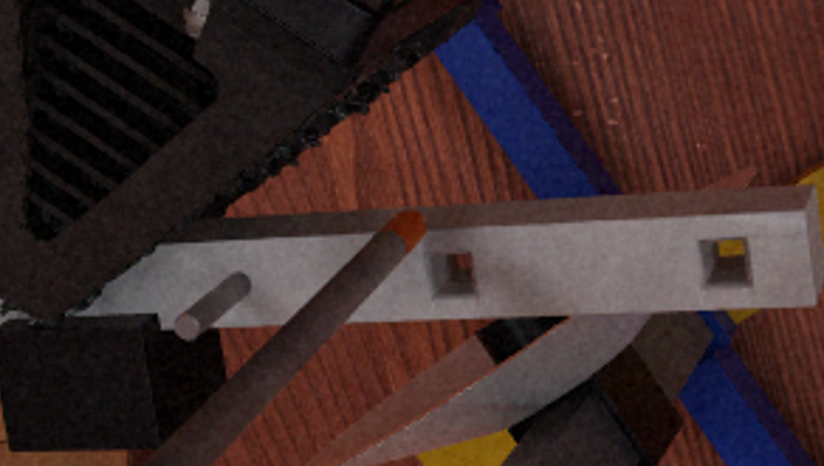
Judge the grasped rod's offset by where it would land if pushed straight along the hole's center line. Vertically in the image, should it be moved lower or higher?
Lower
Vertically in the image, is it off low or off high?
High
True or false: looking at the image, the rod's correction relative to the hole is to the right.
True
